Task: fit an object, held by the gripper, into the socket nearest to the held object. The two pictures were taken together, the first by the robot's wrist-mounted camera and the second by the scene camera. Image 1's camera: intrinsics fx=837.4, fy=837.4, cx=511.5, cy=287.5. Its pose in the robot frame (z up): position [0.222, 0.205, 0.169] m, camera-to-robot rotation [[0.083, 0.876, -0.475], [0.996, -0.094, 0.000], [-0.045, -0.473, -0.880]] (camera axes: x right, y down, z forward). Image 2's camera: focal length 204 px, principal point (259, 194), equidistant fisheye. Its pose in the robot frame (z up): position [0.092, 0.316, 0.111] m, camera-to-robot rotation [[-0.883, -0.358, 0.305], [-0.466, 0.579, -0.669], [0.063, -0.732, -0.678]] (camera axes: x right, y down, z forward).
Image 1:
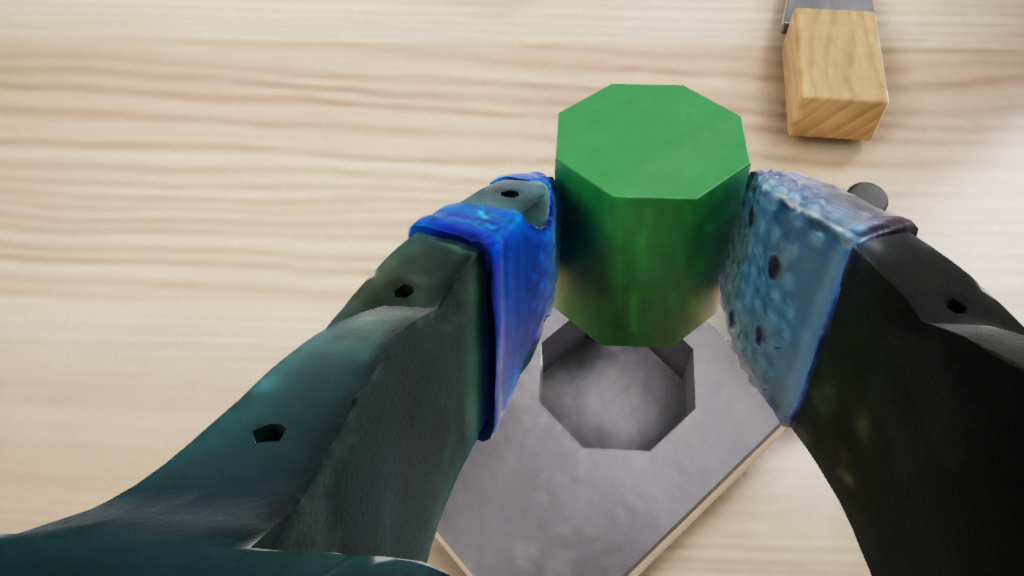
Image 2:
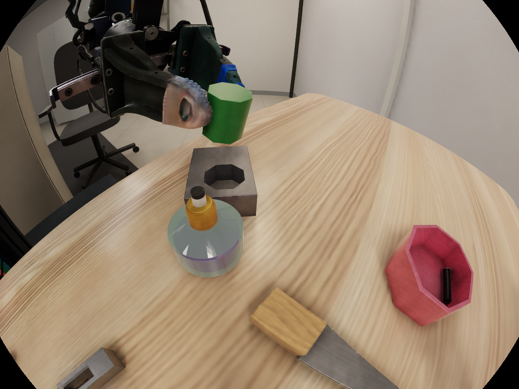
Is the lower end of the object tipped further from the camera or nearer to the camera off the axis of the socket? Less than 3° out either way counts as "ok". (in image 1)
Nearer

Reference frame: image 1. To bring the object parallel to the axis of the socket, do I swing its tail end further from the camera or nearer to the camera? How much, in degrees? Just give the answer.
15° nearer

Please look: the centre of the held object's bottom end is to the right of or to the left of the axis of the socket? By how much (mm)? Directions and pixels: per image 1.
0 mm
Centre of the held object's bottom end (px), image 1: (633, 286)
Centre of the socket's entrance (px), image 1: (616, 374)
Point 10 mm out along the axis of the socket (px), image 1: (620, 353)
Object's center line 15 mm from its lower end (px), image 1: (641, 212)
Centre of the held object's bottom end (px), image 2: (222, 131)
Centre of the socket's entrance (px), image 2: (224, 175)
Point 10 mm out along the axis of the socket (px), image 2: (223, 164)
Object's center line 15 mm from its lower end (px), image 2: (226, 111)
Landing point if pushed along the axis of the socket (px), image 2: (224, 176)
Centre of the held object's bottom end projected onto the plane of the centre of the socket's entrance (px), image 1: (617, 374)
